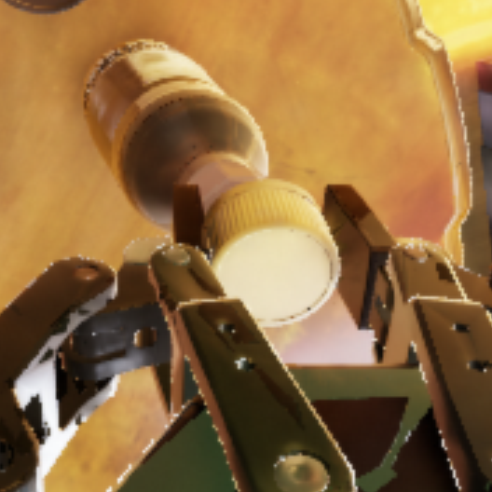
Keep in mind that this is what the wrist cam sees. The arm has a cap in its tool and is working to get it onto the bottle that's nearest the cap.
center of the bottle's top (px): [241, 220]
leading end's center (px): [261, 232]
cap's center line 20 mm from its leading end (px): [274, 279]
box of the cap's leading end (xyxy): [200, 178, 322, 281]
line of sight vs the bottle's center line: 27 degrees
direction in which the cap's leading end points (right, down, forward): [-0.01, -0.47, 0.88]
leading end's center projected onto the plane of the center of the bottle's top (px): [253, 223]

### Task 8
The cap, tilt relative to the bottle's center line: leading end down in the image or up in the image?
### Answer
up

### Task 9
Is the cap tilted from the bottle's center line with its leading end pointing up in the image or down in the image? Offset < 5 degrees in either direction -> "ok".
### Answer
up
